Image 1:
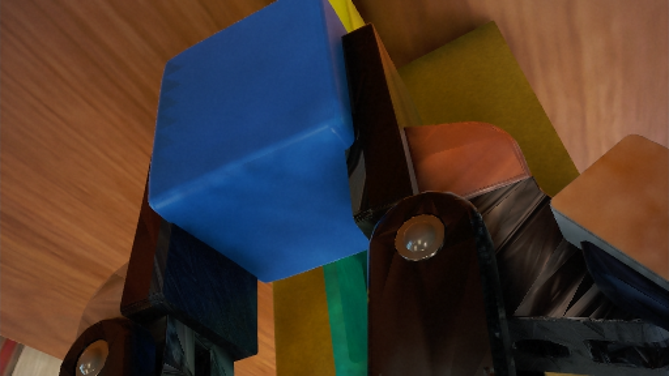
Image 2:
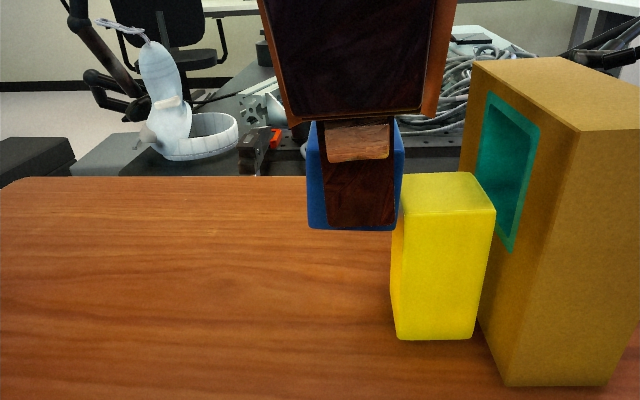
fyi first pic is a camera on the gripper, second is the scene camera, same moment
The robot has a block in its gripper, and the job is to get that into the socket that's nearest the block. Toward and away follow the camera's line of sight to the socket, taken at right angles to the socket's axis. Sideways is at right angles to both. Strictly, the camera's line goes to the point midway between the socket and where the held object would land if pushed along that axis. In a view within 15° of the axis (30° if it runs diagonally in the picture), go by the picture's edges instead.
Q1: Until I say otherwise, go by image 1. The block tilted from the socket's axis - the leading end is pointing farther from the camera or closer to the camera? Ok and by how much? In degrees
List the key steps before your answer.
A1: If it were straight, the block would be seen about 46° from end-on
It's seen about 42° from end-on
Its tail end leans 46 - 42 = 4° closer to the camera, so its leading end points farther from the camera
Answer: Farther, 4 degrees

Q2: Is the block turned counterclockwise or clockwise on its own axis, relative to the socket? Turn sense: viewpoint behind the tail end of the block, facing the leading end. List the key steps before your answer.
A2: Across its leading end, its midline runs from (261, 216) to (403, 160)
Matched to the socket, that would run from (261, 219) to (403, 158)
So it's rolled about 2° clockwise
Answer: Clockwise

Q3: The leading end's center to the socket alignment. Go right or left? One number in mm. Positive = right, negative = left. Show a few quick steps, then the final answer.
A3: Leading end at (329, 190), socket at (405, 268)
Gap along the axis ≈ 35.1 mm
Pushed straight in, it lands at (404, 268)
Its miss has a component of 1.6 px left
Scale that way ≈ 4.33 px/mm
Offset = 1.6 / 4.33 = 0.4 mm
Answer: +0.4
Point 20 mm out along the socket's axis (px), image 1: (367, 227)
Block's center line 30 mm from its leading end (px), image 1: (233, 87)
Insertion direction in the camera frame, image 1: [0.49, 0.52, 0.70]
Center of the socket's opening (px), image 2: (498, 167)
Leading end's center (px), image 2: (396, 172)
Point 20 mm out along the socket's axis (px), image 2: (440, 170)
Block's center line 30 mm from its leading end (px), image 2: (310, 170)
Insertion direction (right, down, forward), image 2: [1.00, -0.03, -0.05]
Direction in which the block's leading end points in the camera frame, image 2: [1.00, 0.03, -0.05]
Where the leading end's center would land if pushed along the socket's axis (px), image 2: (499, 168)

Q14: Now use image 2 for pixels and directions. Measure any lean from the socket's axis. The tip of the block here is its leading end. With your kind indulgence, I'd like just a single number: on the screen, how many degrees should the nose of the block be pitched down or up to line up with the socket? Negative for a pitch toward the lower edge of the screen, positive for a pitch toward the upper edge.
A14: +4°

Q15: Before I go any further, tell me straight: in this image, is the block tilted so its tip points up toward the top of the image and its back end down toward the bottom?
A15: No
